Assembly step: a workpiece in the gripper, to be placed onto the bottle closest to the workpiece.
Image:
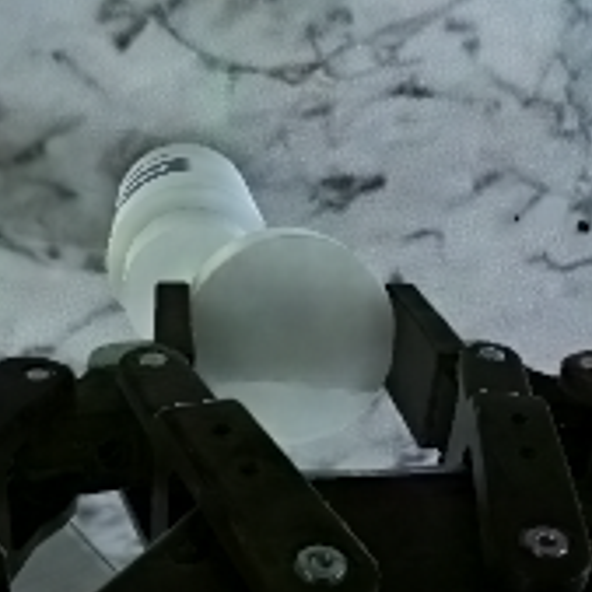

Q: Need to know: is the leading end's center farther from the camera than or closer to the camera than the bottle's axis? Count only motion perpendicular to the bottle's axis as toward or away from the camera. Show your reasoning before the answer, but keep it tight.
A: Leading end at (281, 329), bottle at (194, 294)
Gap along the axis ≈ 43.4 mm
Pushed straight on, it lands at (257, 264)
Its miss has a component of 13.2 px closer to the camera
Scale that way ≈ 3.3 px/mm
Offset = 13.2 / 3.3 = 4.0 mm
So: Closer
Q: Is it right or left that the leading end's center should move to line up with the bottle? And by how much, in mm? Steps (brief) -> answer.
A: Leading end at (281, 329), bottle at (194, 294)
Gap along the axis ≈ 43.4 mm
Pushed straight on, it lands at (257, 264)
Its miss has a component of 68.0 px right
Scale that way ≈ 3.56 px/mm
Offset = 68.0 / 3.56 = 19.1 mm
So: Left, 19.1 mm
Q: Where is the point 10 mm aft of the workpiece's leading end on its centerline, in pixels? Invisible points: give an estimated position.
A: (289, 340)
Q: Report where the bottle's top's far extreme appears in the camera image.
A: (211, 356)
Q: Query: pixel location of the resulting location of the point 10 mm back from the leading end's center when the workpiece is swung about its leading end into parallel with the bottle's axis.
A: (288, 348)
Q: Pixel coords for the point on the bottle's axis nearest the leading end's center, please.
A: (204, 364)
